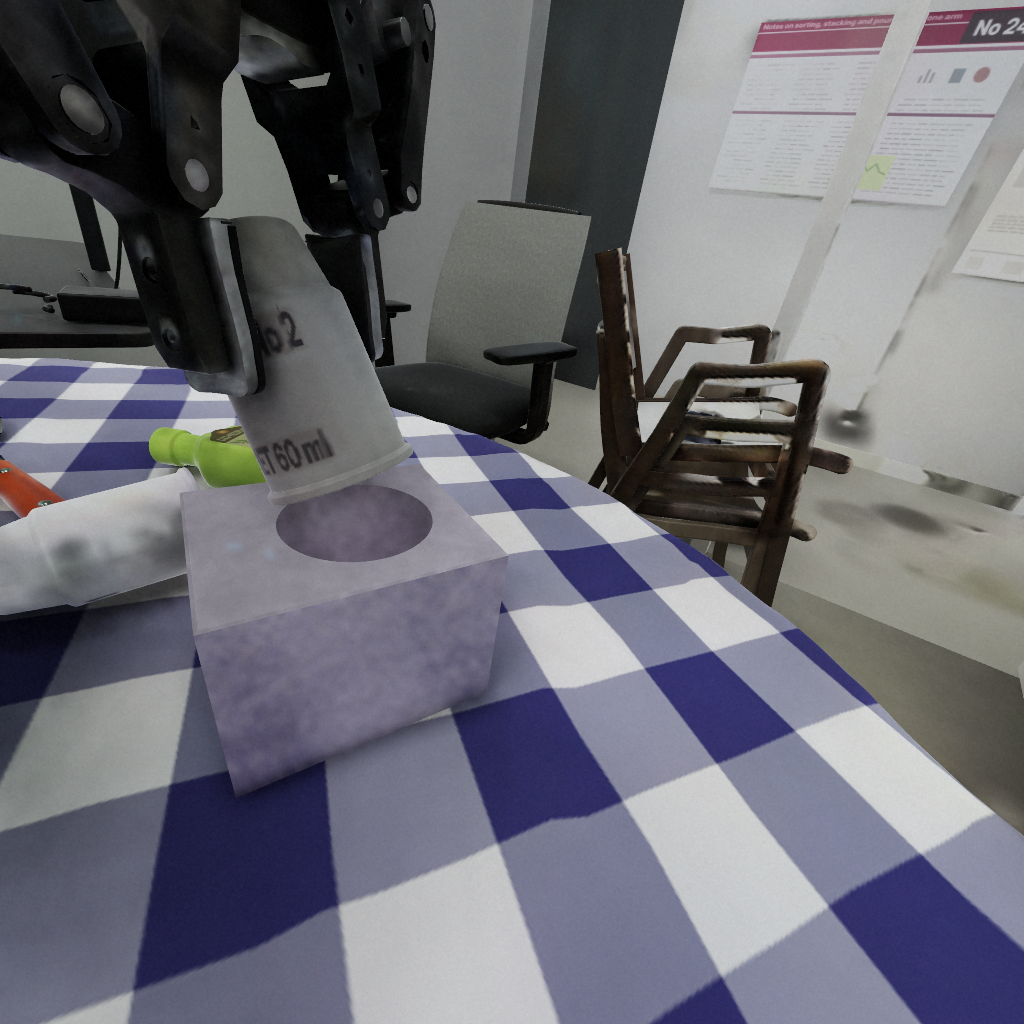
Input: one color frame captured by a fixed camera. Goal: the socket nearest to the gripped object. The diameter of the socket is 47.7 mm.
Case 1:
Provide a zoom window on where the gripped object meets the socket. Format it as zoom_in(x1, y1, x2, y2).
zoom_in(140, 190, 590, 640)
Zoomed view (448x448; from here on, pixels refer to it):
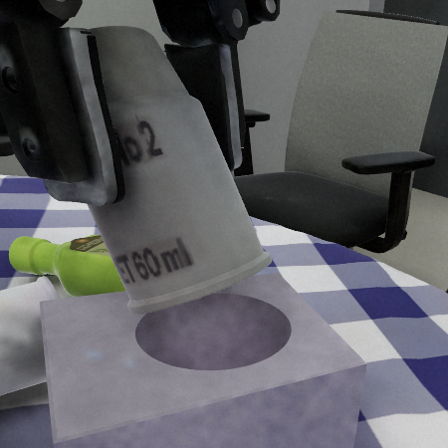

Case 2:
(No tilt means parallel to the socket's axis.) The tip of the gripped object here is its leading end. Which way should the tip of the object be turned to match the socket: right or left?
Left

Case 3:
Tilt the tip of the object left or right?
Left

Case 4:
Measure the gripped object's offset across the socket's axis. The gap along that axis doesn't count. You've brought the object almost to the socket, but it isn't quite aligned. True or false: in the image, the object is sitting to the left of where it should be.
True

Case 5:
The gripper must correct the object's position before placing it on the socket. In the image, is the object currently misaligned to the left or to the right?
To the left

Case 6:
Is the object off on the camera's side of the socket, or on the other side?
the other side

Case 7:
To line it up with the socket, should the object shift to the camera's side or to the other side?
the camera's side

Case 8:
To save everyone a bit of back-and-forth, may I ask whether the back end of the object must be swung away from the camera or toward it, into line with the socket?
Toward

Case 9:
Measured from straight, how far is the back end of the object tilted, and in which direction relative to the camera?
17.5°, away from the camera

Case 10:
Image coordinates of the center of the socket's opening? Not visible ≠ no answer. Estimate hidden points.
[217, 326]

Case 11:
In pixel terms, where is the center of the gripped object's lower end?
[204, 284]

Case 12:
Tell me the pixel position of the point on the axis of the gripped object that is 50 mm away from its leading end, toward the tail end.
[132, 121]

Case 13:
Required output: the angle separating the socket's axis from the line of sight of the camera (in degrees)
58.9°

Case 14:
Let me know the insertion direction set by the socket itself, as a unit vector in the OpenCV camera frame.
[-0.14, 0.86, 0.49]

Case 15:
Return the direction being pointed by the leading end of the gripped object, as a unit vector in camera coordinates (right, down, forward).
[0.29, 0.90, 0.32]

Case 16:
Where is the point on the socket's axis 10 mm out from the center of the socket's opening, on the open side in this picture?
[216, 299]

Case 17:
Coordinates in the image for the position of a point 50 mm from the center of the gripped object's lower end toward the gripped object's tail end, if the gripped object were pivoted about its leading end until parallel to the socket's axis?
[197, 115]

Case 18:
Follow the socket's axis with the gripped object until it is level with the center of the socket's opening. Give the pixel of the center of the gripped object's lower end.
[205, 318]
